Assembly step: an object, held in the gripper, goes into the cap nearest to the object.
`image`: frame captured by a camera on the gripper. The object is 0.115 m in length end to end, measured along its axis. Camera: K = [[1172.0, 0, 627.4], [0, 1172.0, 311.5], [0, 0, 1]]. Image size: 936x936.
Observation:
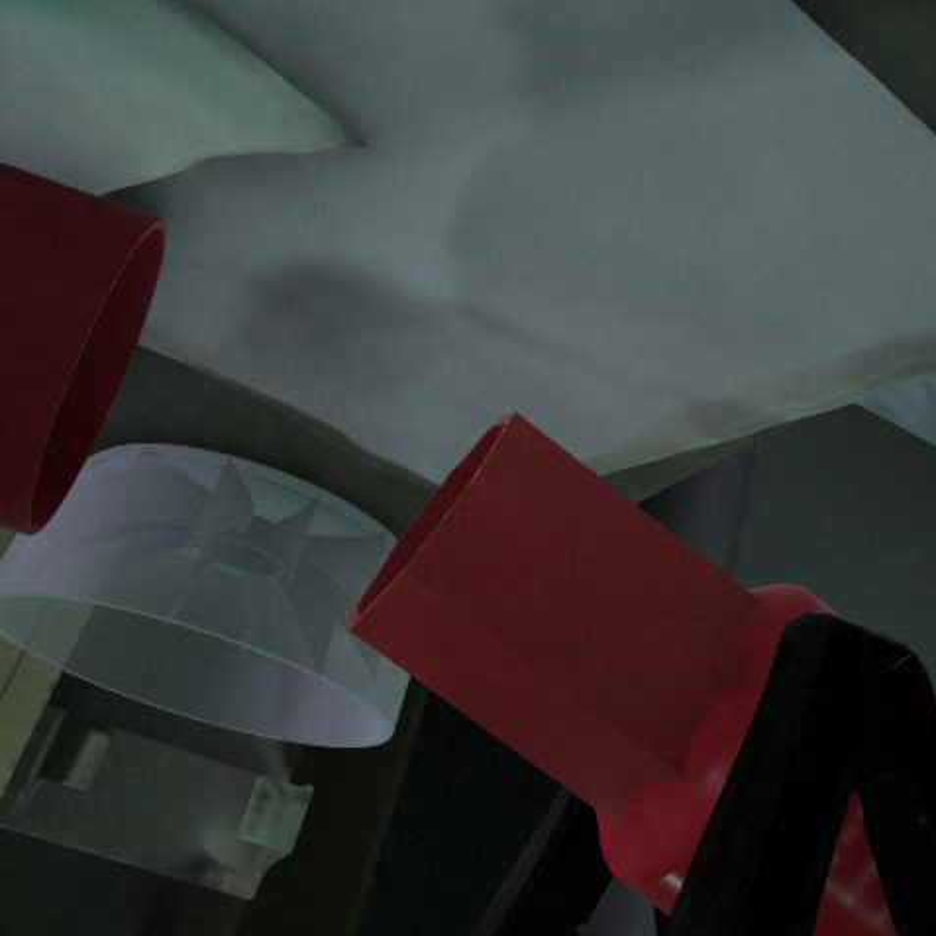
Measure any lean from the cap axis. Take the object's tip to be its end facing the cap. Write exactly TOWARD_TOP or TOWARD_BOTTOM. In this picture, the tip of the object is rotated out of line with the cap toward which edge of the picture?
TOWARD_TOP
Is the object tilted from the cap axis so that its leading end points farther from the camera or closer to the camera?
farther
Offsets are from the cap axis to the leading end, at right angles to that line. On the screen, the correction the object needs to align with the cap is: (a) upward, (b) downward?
(a) upward
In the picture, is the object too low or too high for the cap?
It's too low in the picture.
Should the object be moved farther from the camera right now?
Yes
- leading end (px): (430, 515)
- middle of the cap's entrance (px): (101, 374)
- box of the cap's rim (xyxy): [32, 228, 163, 526]
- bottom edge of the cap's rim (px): (38, 527)
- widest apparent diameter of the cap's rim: 320 px
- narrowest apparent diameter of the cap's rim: 49 px
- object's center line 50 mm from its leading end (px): (798, 791)
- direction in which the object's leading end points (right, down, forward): [-0.78, -0.62, -0.12]
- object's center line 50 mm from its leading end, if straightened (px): (848, 649)
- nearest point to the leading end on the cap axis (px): (434, 483)
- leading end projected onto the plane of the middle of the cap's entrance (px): (79, 403)
